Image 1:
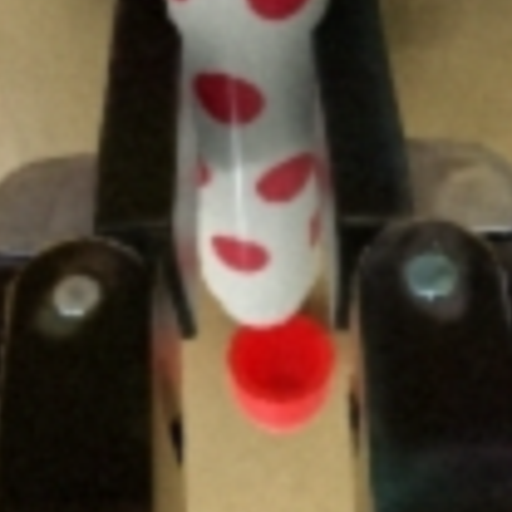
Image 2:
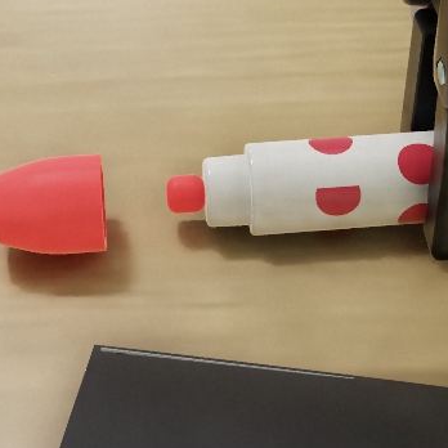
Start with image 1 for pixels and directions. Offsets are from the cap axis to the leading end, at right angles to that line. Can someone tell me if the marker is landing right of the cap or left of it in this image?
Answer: It's landing left of it.
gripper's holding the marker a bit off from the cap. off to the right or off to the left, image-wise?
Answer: to the left
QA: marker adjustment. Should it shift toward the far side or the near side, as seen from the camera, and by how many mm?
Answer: Near side, 1.8 mm
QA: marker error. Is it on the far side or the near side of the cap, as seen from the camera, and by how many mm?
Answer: Far side, 1.8 mm
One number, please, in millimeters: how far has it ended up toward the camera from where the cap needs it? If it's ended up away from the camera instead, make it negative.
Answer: -1.8 mm
